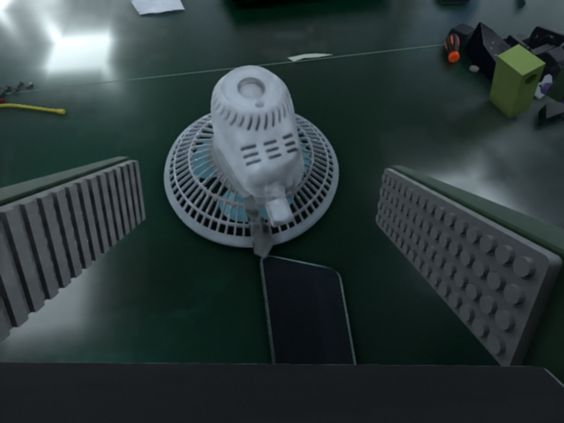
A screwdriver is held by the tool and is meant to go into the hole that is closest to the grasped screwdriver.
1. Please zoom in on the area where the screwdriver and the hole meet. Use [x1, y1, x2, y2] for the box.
[464, 40, 564, 140]
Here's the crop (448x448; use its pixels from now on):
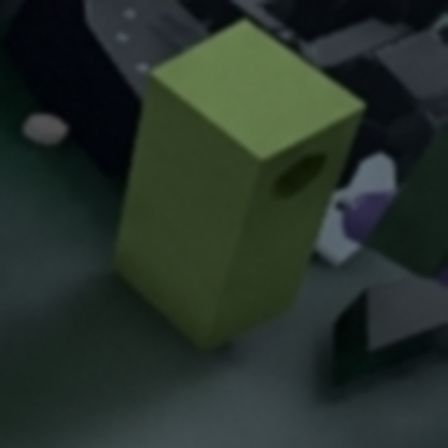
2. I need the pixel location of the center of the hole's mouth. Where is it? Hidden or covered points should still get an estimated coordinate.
[297, 177]
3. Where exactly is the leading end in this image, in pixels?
[357, 207]
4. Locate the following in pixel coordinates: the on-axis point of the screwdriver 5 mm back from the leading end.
[370, 214]
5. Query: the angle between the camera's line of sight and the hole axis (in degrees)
61 degrees
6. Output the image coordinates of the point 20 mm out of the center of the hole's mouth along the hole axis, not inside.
[342, 211]
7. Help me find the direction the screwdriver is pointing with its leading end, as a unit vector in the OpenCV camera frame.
[-0.26, -0.71, 0.66]
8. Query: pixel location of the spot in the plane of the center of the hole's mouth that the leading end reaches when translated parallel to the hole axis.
[315, 176]
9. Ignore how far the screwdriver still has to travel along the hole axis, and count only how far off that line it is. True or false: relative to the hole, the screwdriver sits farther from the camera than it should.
True
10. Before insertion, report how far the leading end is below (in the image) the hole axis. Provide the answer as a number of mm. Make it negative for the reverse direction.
-3.0
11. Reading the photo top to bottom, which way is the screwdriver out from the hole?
Toward the top
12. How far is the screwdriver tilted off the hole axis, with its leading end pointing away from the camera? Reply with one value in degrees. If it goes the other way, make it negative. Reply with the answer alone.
4
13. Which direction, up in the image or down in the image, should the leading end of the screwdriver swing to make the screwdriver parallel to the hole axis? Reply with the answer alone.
up
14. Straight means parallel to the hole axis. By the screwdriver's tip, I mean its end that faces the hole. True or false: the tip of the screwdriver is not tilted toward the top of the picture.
True
